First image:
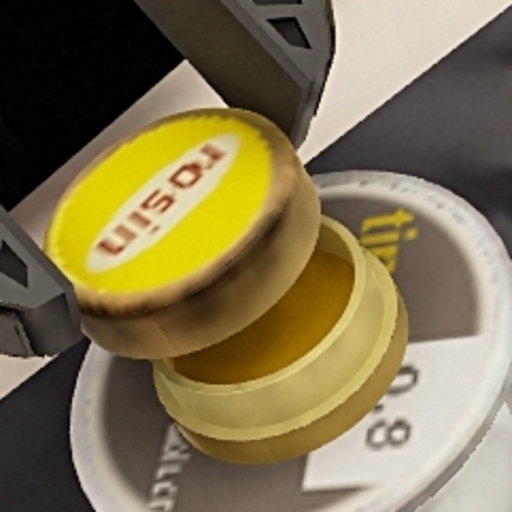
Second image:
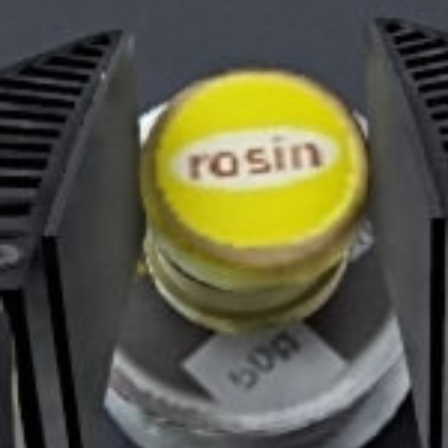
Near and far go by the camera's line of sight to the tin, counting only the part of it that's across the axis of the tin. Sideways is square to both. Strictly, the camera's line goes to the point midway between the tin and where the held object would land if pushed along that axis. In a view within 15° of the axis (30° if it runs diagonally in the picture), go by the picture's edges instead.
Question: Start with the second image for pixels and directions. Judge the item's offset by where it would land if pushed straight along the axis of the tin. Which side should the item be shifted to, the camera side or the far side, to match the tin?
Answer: The far side, 2.8 mm.
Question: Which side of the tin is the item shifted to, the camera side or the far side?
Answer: The camera side, 2.8 mm.
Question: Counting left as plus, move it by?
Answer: 2.1 mm
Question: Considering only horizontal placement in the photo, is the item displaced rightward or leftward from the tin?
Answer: It's displaced rightward.
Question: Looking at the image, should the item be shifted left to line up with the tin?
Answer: Yes
